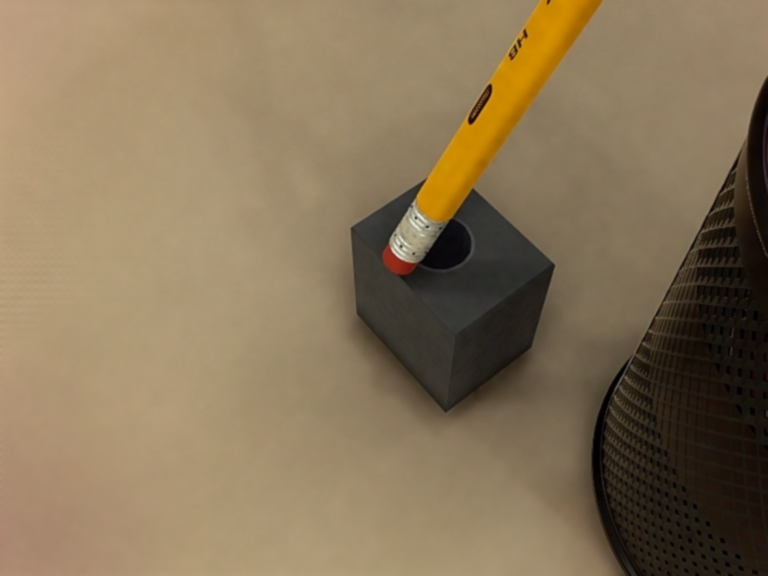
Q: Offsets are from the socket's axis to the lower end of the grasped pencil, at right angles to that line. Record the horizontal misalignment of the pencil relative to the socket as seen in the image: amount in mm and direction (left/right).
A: 8.1 mm left
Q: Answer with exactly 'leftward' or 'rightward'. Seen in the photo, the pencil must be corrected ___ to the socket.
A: rightward
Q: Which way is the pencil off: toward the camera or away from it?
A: Toward the camera, 7.2 mm.
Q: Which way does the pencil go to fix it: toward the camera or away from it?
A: Away from the camera, 7.2 mm.
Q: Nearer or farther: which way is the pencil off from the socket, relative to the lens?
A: Nearer
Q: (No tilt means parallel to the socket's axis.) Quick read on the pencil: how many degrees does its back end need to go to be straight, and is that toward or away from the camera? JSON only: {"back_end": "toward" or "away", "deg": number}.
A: {"back_end": "toward", "deg": 8.9}
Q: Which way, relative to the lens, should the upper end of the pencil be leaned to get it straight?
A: Toward the lens
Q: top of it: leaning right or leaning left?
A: right
